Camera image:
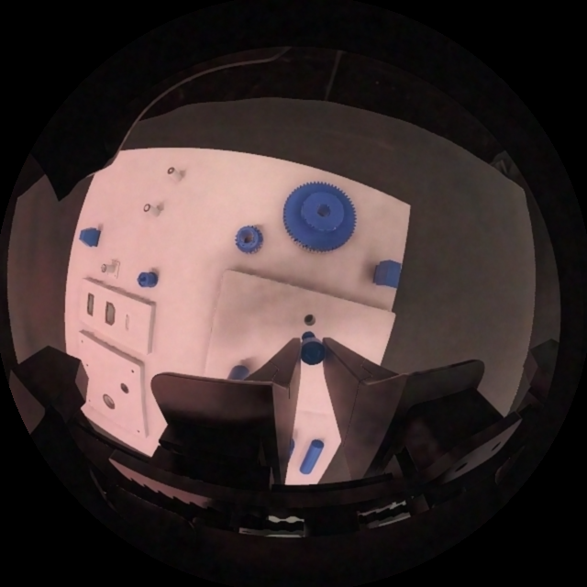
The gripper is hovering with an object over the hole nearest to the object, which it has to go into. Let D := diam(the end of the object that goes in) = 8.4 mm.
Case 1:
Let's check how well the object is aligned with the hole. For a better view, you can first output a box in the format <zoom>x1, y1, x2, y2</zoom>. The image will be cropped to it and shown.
<zoom>240, 280, 340, 380</zoom>
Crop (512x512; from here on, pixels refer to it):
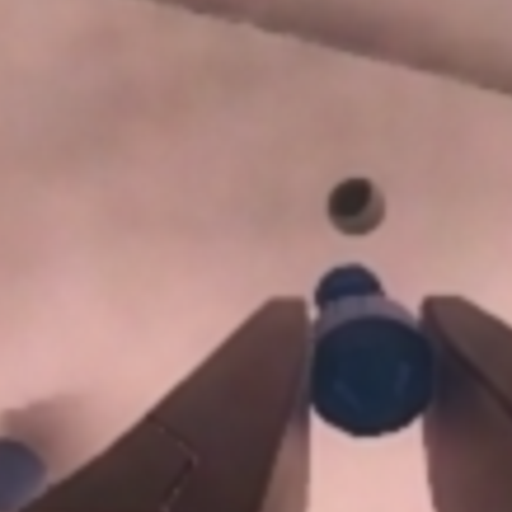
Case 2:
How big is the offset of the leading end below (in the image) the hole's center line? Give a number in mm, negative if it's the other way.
4
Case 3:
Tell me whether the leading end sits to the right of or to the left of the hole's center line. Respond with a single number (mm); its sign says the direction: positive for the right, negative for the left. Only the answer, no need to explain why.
-6
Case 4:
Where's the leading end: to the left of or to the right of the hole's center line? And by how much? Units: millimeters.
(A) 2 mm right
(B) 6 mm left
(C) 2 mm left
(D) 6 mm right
B
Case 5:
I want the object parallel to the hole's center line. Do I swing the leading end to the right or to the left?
Left
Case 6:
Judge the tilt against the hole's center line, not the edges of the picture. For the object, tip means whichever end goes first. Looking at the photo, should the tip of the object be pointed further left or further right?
It should be pointed further left.
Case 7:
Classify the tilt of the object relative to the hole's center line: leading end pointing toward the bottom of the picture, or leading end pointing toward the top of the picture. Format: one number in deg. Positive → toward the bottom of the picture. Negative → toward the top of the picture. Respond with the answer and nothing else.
-2
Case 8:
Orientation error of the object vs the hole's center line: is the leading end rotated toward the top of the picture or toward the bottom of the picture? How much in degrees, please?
2° up
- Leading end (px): (348, 295)
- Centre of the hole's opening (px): (356, 207)
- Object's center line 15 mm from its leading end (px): (360, 335)
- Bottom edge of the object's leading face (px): (347, 327)
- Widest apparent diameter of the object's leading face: 68 px
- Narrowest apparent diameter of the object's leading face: 64 px
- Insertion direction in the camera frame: [-0.07, -0.06, 1.00]
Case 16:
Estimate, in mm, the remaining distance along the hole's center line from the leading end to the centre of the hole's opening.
Can't tell exactly when looking along the axis: probably 25 to 42 mm. A look from the side would settle it.
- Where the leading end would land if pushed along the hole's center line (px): (316, 236)
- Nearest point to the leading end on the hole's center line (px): (398, 259)
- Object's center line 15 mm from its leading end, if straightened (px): (368, 332)
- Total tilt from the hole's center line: 4°
